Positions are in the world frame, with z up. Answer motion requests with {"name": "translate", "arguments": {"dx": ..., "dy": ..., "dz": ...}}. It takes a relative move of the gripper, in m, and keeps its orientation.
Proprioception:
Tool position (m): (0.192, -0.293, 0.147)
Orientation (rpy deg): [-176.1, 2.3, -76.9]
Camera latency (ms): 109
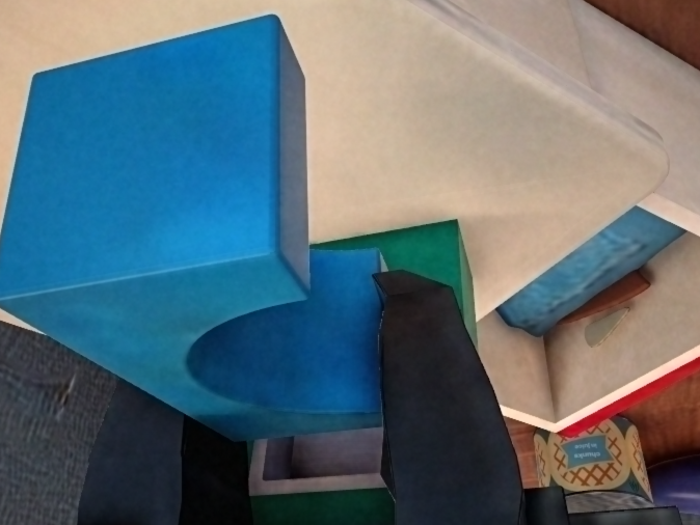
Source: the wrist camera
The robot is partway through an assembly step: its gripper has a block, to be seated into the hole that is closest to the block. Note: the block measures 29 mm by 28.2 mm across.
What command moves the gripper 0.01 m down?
{"name": "translate", "arguments": {"dx": 0.000, "dy": 0.000, "dz": -0.010}}
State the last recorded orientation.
[-176.1, 2.3, -76.9]
